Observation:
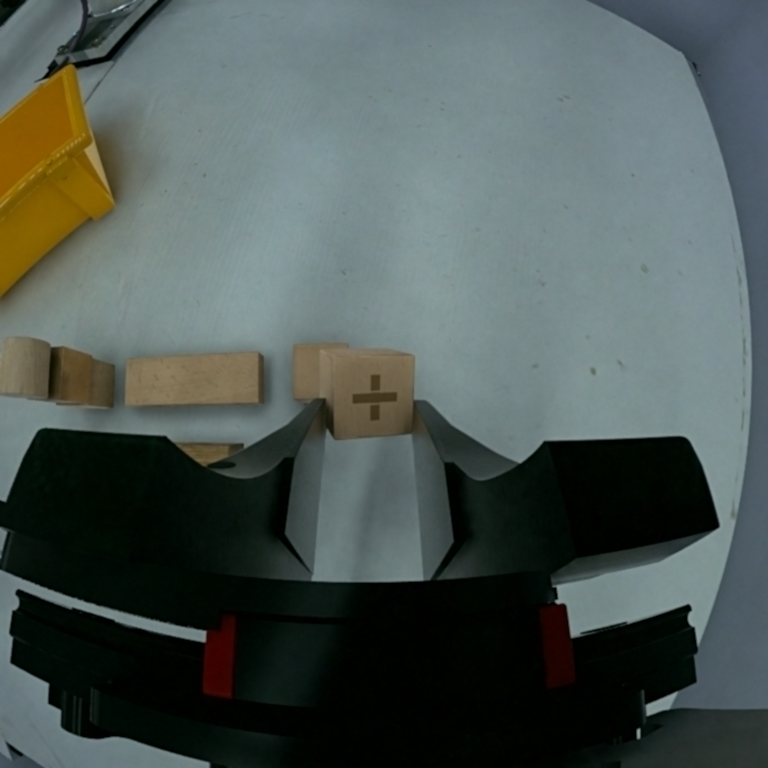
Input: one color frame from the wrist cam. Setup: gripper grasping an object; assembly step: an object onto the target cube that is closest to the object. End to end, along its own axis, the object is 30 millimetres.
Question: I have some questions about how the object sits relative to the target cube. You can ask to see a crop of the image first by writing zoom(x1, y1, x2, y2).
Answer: zoom(230, 320, 420, 510)
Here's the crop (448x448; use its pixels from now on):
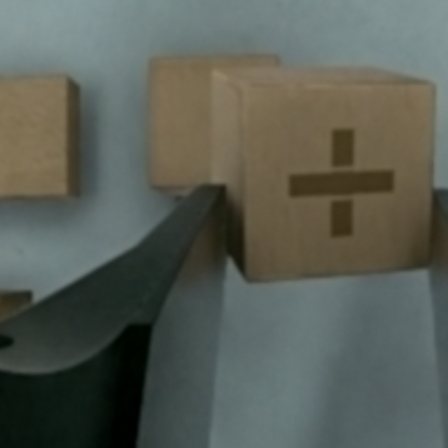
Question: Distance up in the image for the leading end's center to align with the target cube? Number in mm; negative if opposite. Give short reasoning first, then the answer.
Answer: Leading end at (293, 149), target cube at (213, 120)
Gap along the axis ≈ 41.6 mm
Pushed straight on, it lands at (291, 169)
Its miss has a component of 48.6 px down in the image
Scale that way ≈ 4.44 px/mm
Offset = 48.6 / 4.44 = 10.9 mm
Answer: 10.9
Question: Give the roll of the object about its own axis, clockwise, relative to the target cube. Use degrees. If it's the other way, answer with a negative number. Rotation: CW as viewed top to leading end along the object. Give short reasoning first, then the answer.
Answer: Across its leading end, its midline runs from (292, 229) to (293, 66)
Matched to the target cube, that would run from (291, 229) to (294, 66)
So it's rolled about 1° counterclockwise
Answer: -1
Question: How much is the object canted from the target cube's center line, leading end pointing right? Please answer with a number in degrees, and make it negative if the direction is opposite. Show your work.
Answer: Leading end at (293, 149)
30 mm back along its center line: (342, 183)
If it were straight, that would be at (295, 126)
The difference has a component of 48.1 px right
At about 6.75 px/mm, that's 48.1 / 6.75 = 7.1 mm
Its top leans asin(7.1 / 30) = 14° that way, so its leading end points left
Answer: -14
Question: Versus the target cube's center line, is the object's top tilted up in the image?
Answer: No
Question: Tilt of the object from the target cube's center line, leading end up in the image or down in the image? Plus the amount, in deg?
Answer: Up, 16 degrees
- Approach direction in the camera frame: [-0.09, 0.11, 0.99]
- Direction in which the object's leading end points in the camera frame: [-0.32, -0.17, 0.93]
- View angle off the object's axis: 17 degrees
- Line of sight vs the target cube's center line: 9 degrees
